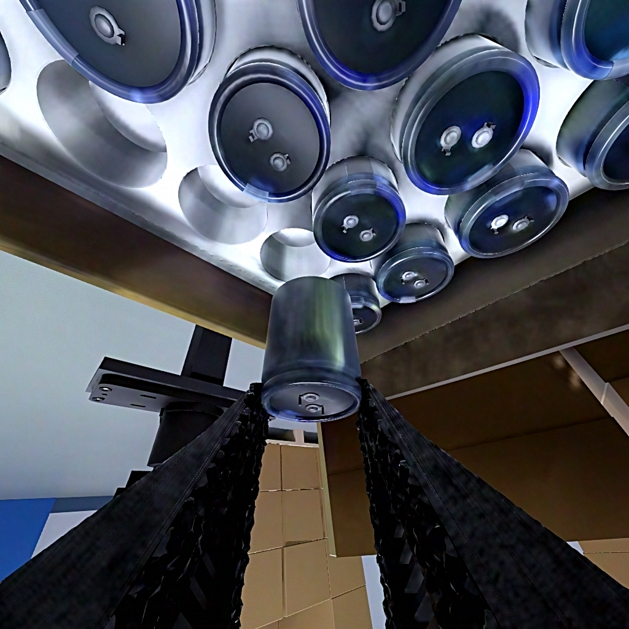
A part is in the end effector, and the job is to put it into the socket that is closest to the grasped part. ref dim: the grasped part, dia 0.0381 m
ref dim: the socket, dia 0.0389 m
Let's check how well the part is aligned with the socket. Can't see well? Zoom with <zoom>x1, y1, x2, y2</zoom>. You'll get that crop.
<zoom>130, 140, 460, 470</zoom>
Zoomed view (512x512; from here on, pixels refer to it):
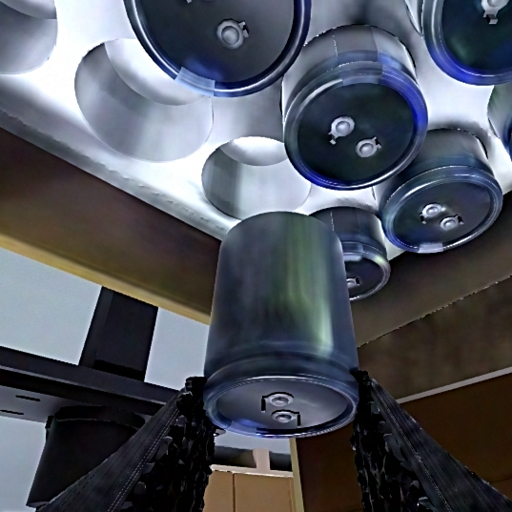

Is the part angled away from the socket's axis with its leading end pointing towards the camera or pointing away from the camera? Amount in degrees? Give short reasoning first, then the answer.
Leading end at (280, 255)
50 mm back along its center line: (281, 412)
If it were straight, that would be at (283, 418)
The difference has a component of 5.3 px towards the camera
At about 1.25 px/mm, that's 5.3 / 1.25 = 4.2 mm
Its tail end leans asin(4.2 / 50) = 5° that way, so its leading end points away from the camera
So: away, 5°

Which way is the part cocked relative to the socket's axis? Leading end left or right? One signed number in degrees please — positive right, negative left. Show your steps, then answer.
Leading end at (280, 255)
50 mm back along its center line: (281, 412)
If it were straight, that would be at (283, 418)
The difference has a component of 2.1 px left
At about 4.22 px/mm, that's 2.1 / 4.22 = 0.5 mm
Its tail end leans asin(0.5 / 50) = 1° that way, so its leading end points right
So: 1

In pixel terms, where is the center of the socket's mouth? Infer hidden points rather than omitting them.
(256, 184)

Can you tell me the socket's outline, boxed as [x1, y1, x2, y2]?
[200, 137, 311, 221]

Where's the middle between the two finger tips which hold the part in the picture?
(282, 394)

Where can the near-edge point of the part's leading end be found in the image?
(283, 208)

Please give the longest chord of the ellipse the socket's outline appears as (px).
110 px

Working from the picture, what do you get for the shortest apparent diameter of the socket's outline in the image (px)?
83 px

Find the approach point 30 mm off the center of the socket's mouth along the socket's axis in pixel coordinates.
(254, 249)

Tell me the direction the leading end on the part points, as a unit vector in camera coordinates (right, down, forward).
[-0.01, -0.76, 0.65]

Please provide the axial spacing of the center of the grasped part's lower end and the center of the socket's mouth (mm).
32.3 mm

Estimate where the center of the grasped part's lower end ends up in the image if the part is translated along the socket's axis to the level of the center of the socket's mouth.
(280, 184)
